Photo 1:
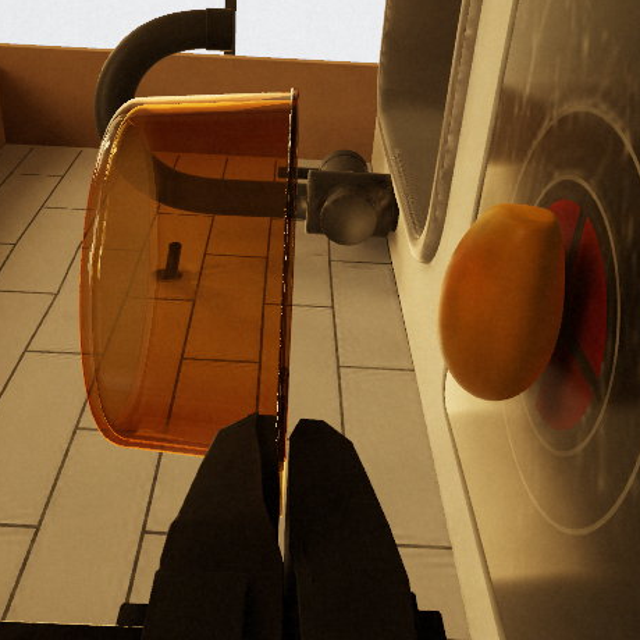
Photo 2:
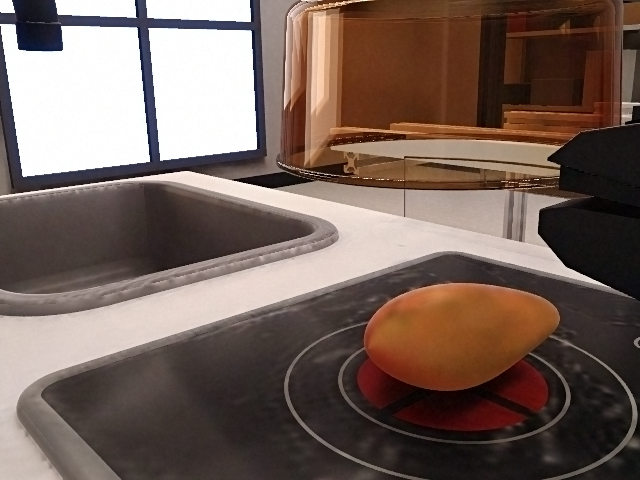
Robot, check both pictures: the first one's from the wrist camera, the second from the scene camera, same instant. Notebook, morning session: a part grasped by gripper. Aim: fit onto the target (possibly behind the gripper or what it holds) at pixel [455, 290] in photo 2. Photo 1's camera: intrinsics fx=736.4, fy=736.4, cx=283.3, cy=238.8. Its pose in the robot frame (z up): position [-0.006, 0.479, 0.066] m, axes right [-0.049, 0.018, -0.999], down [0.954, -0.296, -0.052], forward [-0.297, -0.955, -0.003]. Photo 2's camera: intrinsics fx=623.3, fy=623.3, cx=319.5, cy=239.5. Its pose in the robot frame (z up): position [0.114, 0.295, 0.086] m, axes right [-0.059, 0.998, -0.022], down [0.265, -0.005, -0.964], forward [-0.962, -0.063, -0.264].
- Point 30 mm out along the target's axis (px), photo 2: [459, 176]
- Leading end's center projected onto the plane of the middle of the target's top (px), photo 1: [437, 284]
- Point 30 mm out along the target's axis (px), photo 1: [305, 302]
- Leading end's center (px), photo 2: [441, 158]

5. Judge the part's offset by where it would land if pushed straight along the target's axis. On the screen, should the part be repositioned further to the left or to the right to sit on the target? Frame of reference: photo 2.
It should be repositioned further to the right.

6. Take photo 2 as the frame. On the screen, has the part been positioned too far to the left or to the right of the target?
It has been positioned too far to the left.
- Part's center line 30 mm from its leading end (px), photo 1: [159, 271]
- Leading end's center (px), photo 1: [290, 277]
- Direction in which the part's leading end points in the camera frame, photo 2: [0.03, 0.96, 0.27]
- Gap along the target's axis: 33.7 mm
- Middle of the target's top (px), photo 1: [441, 309]
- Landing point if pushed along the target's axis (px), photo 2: [438, 282]
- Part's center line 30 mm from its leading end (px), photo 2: [445, 35]

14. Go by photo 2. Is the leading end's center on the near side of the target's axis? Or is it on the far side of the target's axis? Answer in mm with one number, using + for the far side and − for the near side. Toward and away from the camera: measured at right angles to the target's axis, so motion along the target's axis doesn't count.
+6.0

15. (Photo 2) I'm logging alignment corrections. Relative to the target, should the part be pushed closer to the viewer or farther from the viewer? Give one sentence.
It should be pushed closer to the viewer.
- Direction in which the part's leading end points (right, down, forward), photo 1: [1.00, 0.04, 0.00]
